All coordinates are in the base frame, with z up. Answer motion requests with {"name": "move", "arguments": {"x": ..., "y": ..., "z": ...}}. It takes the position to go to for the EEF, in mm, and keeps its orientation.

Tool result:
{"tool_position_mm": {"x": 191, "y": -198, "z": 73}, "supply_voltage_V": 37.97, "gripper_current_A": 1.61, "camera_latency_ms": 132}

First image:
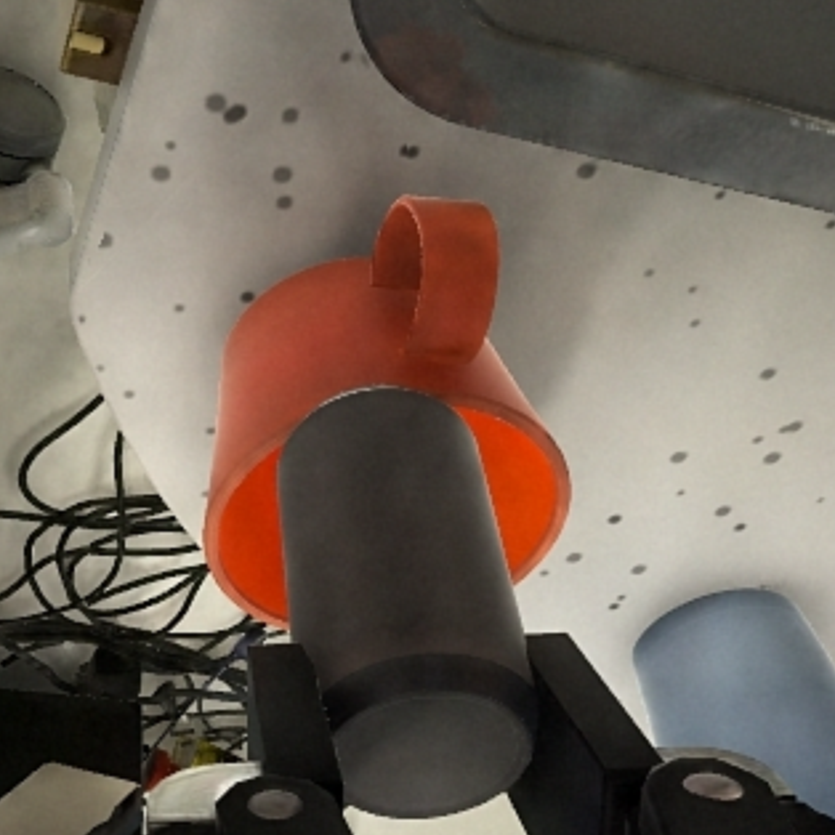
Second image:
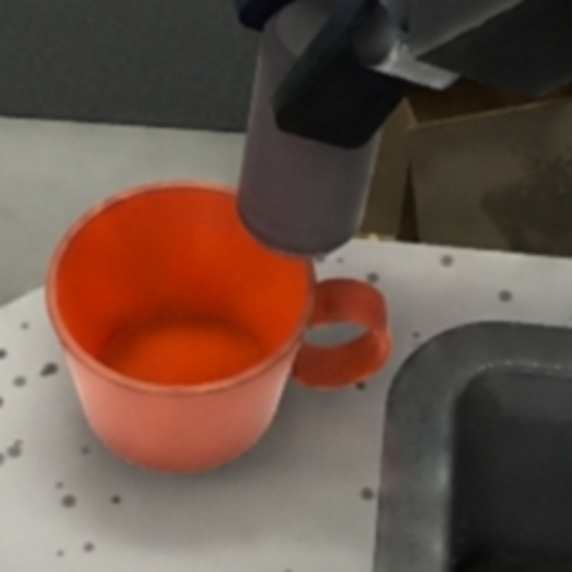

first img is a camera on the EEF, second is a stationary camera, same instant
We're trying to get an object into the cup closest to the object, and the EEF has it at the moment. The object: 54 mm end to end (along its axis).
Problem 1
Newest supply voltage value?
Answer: 37.97 V

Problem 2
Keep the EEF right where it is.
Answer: {"name": "move", "arguments": {"x": 191, "y": -198, "z": 73}}

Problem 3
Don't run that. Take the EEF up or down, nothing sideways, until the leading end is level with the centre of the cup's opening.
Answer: {"name": "move", "arguments": {"x": 191, "y": -198, "z": 65}}
